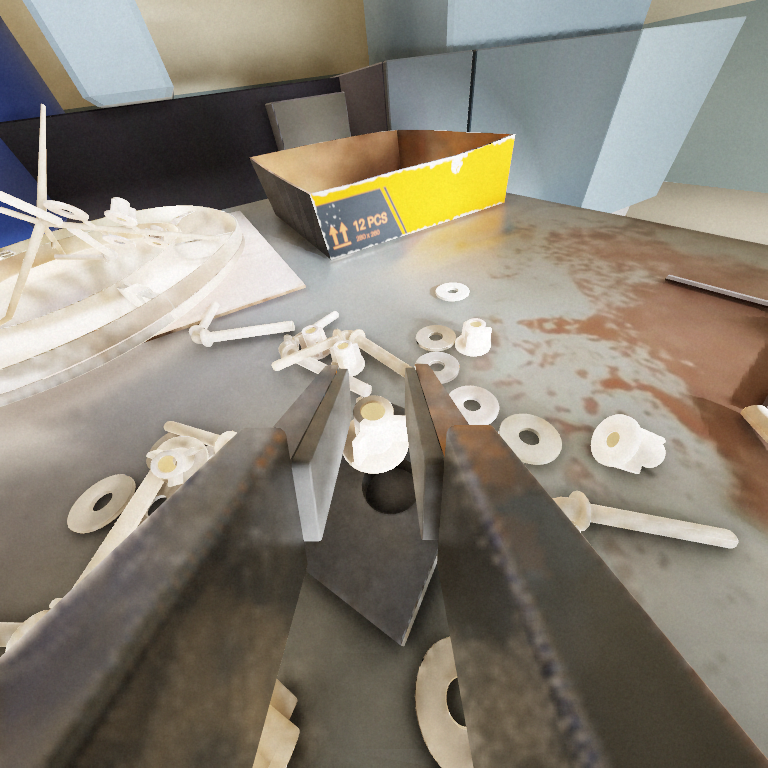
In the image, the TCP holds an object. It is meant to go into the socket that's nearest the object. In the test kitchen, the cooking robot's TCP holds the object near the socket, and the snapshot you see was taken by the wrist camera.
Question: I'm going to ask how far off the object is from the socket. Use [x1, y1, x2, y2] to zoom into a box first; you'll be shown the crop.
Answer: [270, 370, 440, 540]
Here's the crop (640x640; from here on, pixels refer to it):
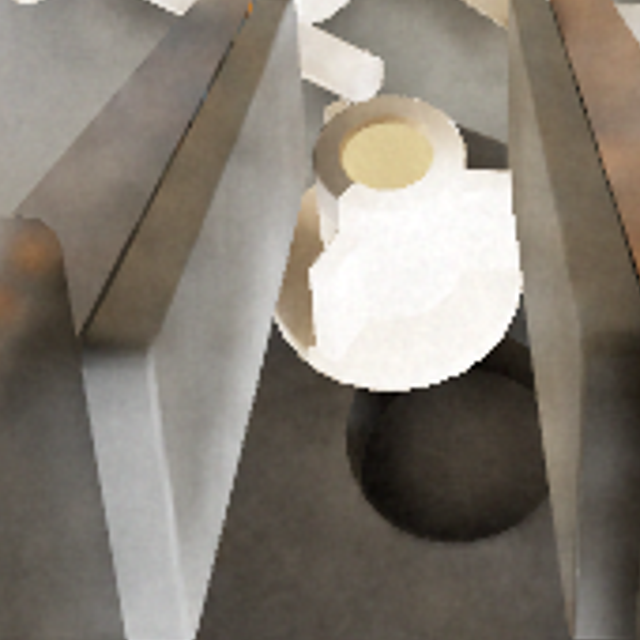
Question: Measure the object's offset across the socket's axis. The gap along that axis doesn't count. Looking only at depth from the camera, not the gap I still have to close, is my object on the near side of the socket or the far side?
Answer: It's on the far side.
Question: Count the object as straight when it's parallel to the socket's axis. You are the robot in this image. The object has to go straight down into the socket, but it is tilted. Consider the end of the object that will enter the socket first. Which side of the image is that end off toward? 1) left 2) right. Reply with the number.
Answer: 1
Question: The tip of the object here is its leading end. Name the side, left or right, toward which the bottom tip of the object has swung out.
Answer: left
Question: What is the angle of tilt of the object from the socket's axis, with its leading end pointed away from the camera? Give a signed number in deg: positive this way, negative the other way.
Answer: 1.3
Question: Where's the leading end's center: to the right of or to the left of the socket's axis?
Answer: left
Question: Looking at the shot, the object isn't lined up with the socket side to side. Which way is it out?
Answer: Left
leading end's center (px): (395, 272)
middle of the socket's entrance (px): (456, 426)
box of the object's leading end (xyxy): [269, 172, 520, 391]
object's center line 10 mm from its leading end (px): (391, 211)
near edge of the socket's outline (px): (483, 539)
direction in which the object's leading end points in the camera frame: [0.01, 0.69, 0.72]
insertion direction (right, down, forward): [0.11, 0.69, 0.72]
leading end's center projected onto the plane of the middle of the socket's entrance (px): (425, 398)
